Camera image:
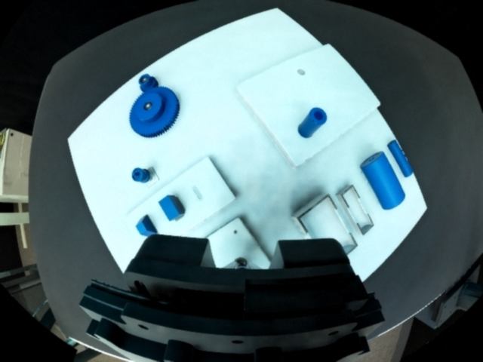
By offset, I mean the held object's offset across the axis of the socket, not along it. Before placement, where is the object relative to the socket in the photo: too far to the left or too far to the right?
It's too far to the right.

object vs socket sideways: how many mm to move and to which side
1.7 mm, left

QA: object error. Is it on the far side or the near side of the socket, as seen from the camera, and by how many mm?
Far side, 3.8 mm

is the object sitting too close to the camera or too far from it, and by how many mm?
too far from the camera, 3.8 mm
